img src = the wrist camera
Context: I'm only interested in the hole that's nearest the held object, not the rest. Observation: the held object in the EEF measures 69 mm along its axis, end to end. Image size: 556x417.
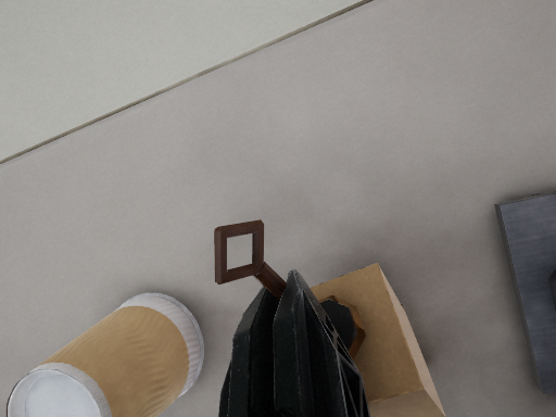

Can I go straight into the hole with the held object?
Not yet. Tilt the held object's back end 5° right and 6° down in the image, pivoting on its leading end. Then guide it straight in.
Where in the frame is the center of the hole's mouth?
(326, 332)
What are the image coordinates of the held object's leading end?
(326, 332)
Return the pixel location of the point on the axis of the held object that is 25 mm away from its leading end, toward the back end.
(294, 303)
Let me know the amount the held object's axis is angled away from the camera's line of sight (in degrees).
35
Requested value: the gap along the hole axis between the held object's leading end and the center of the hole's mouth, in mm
4.1
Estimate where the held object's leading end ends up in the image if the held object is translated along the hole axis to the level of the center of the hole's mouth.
(330, 336)
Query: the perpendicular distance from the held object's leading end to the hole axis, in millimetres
2.2
